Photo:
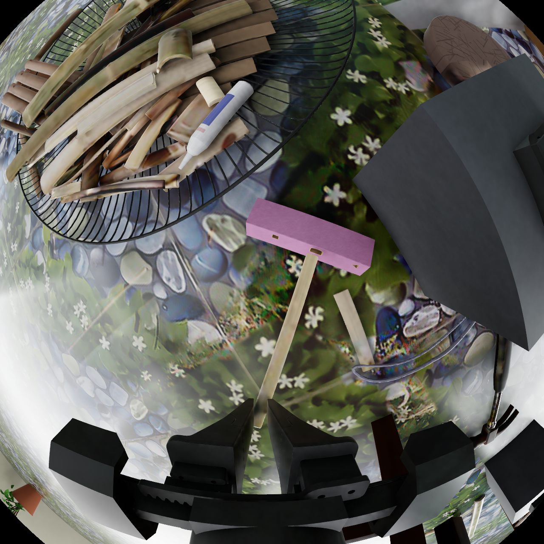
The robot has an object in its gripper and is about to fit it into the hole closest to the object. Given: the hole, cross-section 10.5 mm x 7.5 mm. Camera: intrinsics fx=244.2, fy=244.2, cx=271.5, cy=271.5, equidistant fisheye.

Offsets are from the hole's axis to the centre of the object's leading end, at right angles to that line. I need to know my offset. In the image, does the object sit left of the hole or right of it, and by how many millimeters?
Left of it, 2.1 mm
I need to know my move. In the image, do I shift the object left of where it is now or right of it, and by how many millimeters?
Right of it, 2.1 mm
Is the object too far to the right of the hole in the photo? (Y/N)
N
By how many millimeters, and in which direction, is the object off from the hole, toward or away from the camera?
6.1 mm toward the camera
